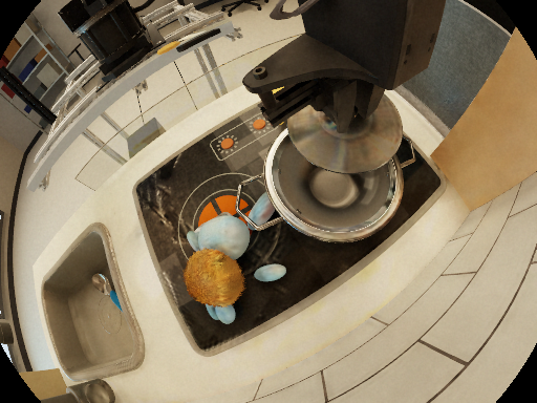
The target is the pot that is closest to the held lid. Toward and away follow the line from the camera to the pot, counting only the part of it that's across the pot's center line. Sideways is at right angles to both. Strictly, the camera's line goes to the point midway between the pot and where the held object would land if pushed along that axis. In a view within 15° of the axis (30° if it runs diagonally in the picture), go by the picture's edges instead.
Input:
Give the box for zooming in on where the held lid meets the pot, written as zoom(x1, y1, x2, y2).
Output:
zoom(200, 10, 470, 280)
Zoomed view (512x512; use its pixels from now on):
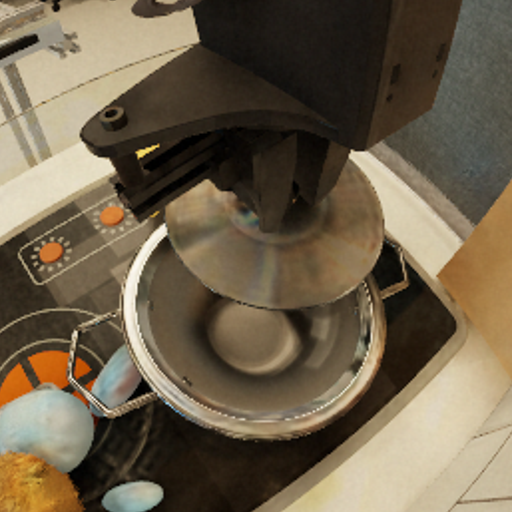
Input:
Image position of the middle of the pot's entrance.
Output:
[259, 298]
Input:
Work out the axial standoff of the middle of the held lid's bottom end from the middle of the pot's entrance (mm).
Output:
18.3 mm
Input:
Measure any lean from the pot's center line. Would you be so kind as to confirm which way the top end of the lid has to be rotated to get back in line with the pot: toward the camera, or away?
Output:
Away
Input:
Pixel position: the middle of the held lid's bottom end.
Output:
[275, 206]
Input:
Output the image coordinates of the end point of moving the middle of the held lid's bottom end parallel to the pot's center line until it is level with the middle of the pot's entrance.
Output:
[268, 236]
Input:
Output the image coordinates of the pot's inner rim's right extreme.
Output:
[370, 334]
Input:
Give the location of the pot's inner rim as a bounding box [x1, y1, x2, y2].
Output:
[140, 208, 369, 417]
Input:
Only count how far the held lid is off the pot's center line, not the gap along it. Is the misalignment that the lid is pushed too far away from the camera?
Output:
Yes
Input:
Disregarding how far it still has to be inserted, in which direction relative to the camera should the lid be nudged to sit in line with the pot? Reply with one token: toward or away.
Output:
toward
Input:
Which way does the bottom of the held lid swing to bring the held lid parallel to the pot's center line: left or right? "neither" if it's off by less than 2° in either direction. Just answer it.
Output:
left
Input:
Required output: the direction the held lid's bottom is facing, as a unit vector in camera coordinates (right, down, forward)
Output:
[0.28, 0.24, 0.93]
